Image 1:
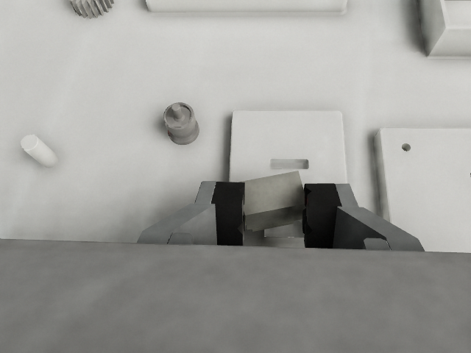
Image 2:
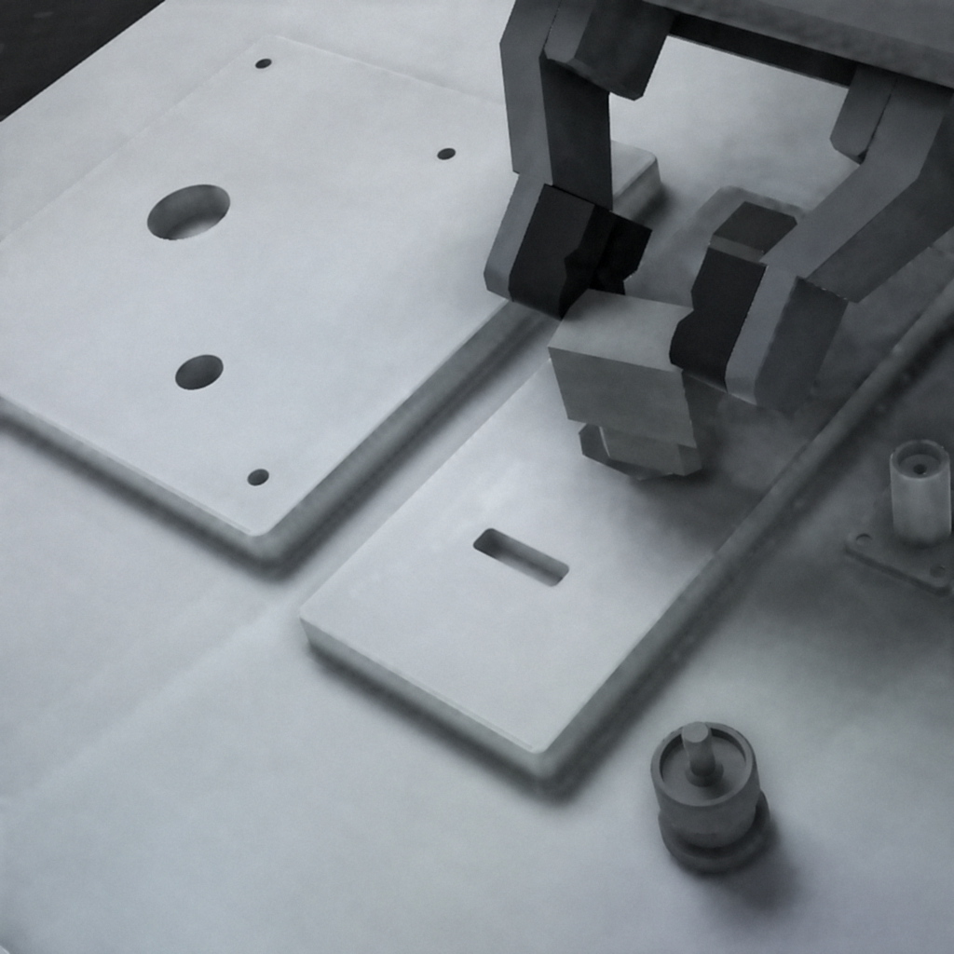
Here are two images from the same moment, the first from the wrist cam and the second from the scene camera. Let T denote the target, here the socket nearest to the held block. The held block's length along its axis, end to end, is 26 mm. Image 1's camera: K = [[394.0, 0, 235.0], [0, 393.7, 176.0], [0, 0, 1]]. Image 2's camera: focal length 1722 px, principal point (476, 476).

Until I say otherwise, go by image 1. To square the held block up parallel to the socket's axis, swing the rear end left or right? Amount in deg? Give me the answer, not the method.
2° right

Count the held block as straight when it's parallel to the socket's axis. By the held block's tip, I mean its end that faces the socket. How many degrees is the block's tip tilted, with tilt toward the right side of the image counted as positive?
2°

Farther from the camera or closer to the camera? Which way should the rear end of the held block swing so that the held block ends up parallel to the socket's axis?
Closer

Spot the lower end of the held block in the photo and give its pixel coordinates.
(270, 218)

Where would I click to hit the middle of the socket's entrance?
(287, 224)

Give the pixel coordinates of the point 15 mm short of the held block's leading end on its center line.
(271, 204)

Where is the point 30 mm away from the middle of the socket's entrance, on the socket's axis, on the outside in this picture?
(295, 201)

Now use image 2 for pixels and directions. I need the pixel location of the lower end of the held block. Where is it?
(657, 447)

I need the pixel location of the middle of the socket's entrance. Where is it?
(629, 446)

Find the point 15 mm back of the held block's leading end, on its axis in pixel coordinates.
(642, 382)

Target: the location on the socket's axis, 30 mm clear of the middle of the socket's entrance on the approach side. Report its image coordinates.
(599, 304)

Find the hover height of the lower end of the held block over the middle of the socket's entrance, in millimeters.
4

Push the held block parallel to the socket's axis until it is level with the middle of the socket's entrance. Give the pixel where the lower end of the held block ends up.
(661, 467)

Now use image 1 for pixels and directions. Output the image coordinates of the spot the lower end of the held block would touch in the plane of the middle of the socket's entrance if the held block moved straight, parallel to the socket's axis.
(270, 221)

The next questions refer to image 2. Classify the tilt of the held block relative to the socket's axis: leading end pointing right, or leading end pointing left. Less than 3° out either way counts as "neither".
neither
